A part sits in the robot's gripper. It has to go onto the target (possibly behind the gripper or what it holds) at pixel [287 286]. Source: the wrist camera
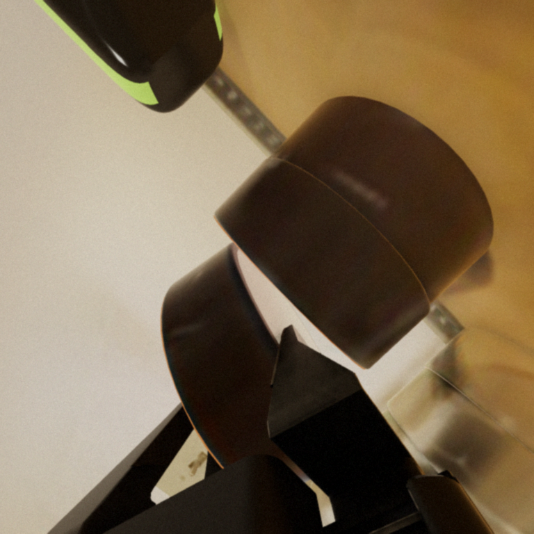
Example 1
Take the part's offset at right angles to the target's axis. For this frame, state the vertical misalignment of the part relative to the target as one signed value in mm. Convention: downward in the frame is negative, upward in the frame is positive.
-23 mm
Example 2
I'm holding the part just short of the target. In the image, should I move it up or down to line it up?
up
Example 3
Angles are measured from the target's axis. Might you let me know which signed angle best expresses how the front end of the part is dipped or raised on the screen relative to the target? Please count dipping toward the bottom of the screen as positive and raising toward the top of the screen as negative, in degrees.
+11°
